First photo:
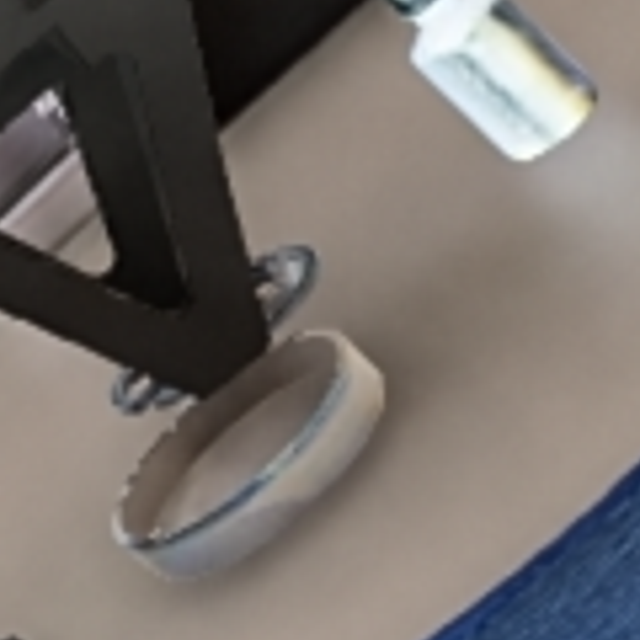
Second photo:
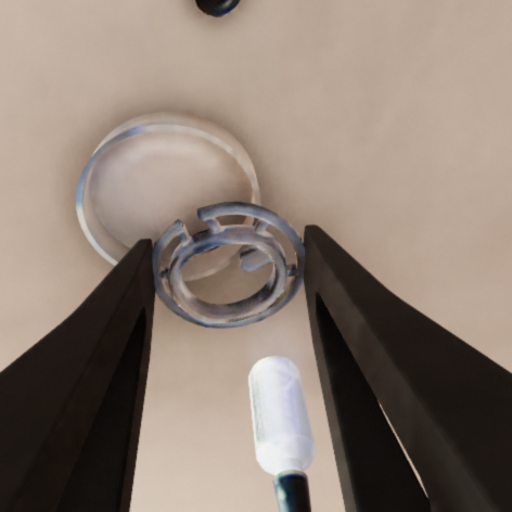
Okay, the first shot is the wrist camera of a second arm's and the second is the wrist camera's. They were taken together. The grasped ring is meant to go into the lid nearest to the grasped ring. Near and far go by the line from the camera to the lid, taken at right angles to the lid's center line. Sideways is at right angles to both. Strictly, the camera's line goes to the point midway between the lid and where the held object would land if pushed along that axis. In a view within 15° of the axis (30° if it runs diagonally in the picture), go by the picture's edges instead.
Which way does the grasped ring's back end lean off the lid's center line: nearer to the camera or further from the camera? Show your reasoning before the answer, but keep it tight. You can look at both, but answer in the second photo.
Leading end at (225, 264)
10 mm back along its center line: (226, 298)
If it were straight, that would be at (226, 295)
The difference has a component of 2.4 px further from the camera
At about 3.46 px/mm, that's 2.4 / 3.46 = 0.7 mm
Its back end leans asin(0.7 / 10) = 4° that way, so its leading end points nearer to the camera
Final answer: Further
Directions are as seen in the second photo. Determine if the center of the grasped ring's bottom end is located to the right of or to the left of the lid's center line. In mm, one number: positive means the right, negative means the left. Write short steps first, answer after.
Leading end at (225, 264), lid at (168, 208)
Gap along the axis ≈ 8.6 mm
Pushed straight in, it lands at (225, 242)
Its miss has a component of 58.5 px to the right
Scale that way ≈ 3.82 px/mm
Offset = 58.5 / 3.82 = 15.3 mm
Final answer: +15.3
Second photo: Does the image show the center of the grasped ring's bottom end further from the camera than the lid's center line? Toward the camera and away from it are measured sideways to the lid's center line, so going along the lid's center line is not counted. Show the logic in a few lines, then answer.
The second photo: leading end at (225, 264), lid at (168, 208)
The first photo: leading end at (219, 337), lid at (226, 437)
Let g be the gap along the axis, d the offset away from the second photo's camera, and s the offset to the right in the second photo
s ≈ 15.3 mm
In the second photo it looks 11.0 mm out along the axis: 0.57 g + 0.82 d - 0.09 s = 11.0
In the first photo it looks 13.0 mm out along the axis: 0.94 g - 0.04 d + 0.34 s = 13.0
Solving: g = 8.7 mm, d = 9.1 mm
Final answer: Yes
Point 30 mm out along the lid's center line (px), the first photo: (99, 318)
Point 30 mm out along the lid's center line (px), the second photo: (152, 298)
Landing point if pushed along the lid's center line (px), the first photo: (254, 371)
